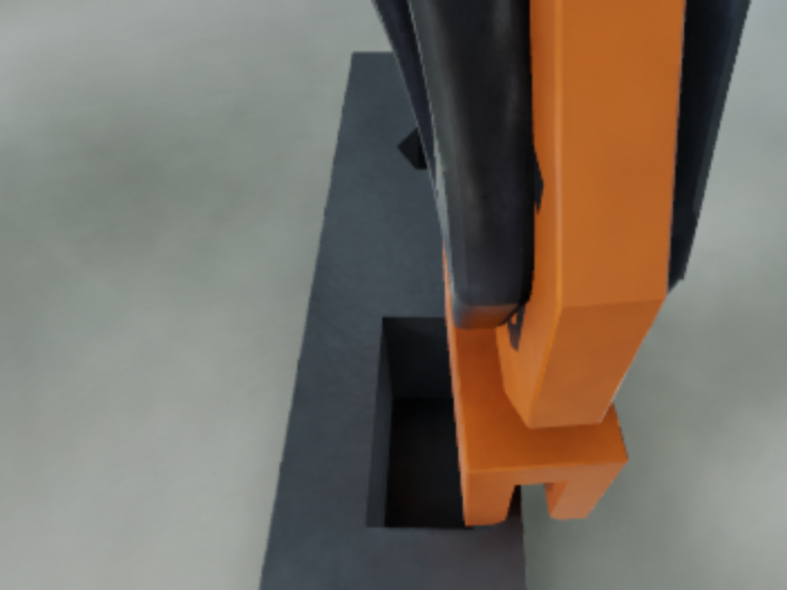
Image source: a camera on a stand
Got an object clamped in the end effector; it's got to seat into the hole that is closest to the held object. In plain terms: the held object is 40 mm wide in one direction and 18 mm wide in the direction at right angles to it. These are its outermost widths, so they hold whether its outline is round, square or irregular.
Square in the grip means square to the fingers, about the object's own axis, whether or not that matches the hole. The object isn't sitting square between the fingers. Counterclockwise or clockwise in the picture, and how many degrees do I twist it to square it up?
Clockwise, 3°
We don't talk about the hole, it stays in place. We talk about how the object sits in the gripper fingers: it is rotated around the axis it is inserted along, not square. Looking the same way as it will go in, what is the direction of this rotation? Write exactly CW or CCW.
CCW
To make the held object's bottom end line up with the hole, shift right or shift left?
left
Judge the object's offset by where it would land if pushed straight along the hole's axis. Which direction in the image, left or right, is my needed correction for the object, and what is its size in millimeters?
Left, 13 mm
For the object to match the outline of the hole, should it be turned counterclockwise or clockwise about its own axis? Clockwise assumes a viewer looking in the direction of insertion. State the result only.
clockwise
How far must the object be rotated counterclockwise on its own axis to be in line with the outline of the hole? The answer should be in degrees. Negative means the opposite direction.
-4
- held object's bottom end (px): (508, 406)
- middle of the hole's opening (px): (430, 411)
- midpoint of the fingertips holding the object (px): (548, 294)
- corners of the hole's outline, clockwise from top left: (382, 316), (482, 318), (490, 530), (365, 527)
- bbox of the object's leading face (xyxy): [446, 309, 587, 526]
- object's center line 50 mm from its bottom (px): (563, 80)
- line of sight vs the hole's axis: 30 degrees
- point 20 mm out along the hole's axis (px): (431, 338)
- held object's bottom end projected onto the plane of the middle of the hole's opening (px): (506, 412)
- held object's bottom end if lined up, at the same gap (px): (430, 404)
